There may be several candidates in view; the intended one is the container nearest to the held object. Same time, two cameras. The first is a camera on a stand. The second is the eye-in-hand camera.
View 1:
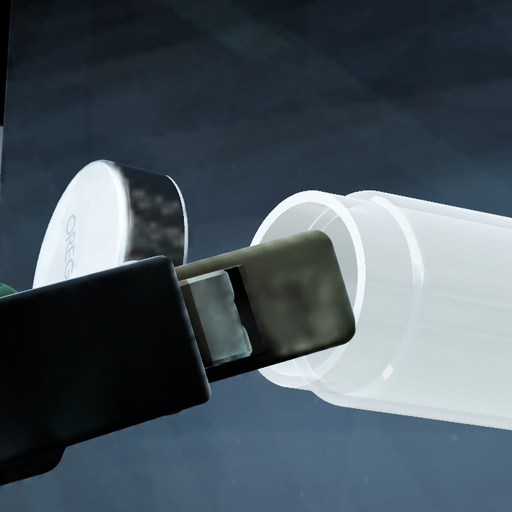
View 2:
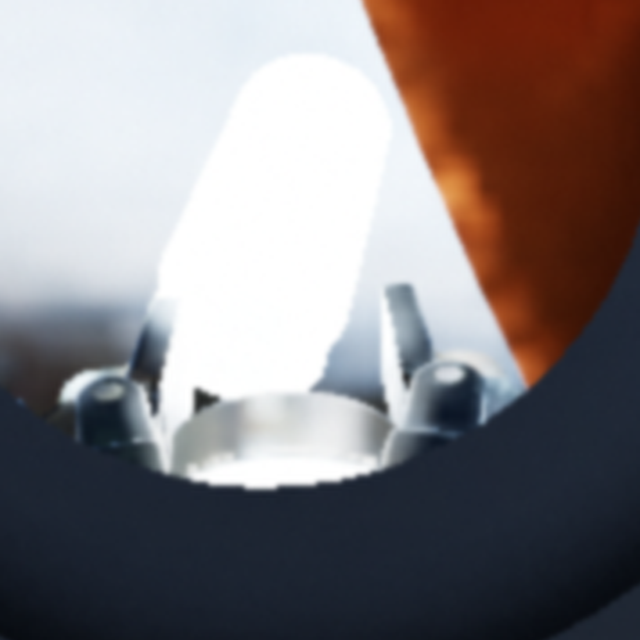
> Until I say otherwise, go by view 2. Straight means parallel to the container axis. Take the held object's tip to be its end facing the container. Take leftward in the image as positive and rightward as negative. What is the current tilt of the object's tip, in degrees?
15°
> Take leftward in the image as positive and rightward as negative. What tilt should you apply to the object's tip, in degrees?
-15°
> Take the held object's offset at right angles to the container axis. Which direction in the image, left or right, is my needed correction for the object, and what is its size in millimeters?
Left, 16.4 mm
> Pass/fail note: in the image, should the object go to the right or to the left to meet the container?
To the left
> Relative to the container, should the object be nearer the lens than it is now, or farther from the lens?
Farther
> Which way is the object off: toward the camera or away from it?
Toward the camera, 5.6 mm.
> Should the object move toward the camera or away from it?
away
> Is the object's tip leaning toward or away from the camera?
It's leaning toward the camera.
